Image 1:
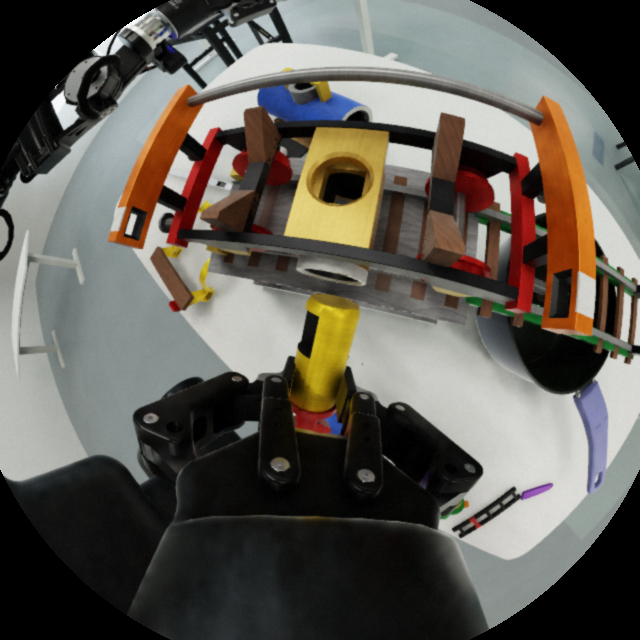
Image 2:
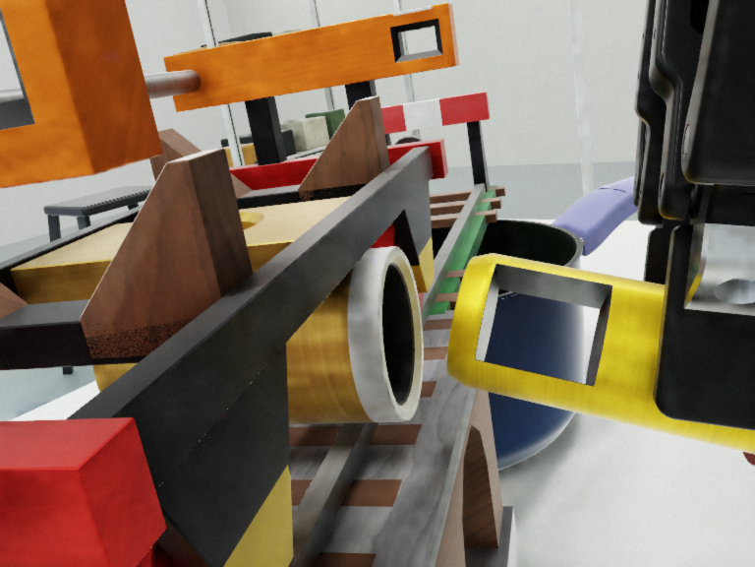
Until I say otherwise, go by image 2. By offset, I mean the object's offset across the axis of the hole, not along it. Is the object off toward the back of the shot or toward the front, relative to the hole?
Toward the back
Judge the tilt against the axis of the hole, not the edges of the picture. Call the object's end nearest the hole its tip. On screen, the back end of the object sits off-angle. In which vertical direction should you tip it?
Up
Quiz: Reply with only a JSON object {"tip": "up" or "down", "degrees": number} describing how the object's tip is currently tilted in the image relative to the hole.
{"tip": "up", "degrees": 15}
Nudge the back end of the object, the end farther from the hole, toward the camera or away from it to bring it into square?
Toward the camera
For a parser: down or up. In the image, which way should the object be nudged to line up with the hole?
down
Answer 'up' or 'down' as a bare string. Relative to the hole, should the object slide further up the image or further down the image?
down
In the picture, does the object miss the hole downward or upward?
It misses upward in the picture.
